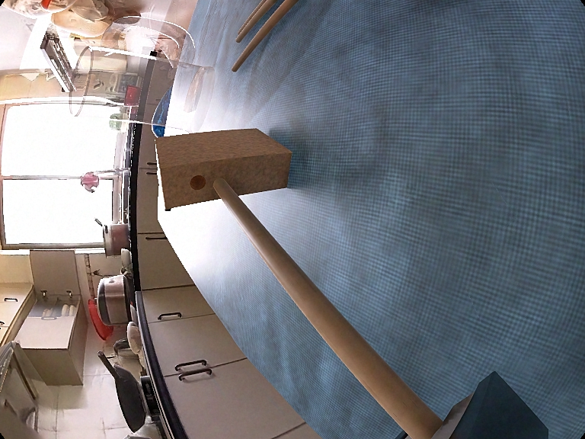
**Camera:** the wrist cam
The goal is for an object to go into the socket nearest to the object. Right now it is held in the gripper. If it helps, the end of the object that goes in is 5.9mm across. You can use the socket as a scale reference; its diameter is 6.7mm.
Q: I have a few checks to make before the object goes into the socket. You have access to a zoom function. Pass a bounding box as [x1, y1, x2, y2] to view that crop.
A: [150, 120, 250, 220]
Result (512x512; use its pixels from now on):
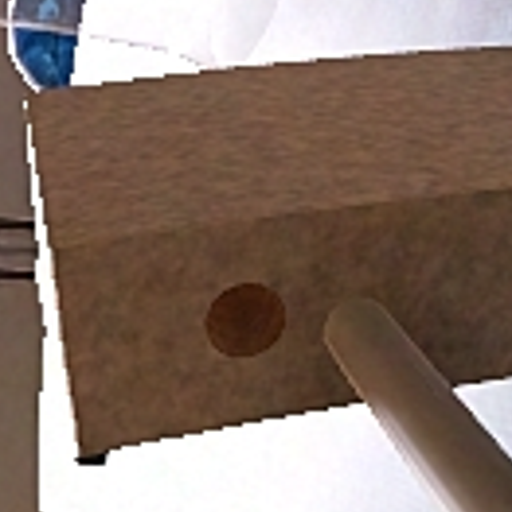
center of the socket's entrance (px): [245, 321]
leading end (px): [353, 324]
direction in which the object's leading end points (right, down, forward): [-0.55, -0.55, 0.63]
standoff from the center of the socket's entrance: 6.6 mm
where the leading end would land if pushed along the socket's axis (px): [330, 288]
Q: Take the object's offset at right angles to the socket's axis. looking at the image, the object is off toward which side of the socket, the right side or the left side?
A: the right side
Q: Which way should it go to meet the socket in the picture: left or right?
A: Left
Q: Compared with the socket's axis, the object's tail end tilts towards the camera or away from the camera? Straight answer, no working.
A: away
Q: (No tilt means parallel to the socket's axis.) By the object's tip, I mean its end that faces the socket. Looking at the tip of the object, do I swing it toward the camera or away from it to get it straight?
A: Away
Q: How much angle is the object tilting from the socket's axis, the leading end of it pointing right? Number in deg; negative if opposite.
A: -2
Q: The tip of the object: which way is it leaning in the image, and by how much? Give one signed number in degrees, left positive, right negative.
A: 2°
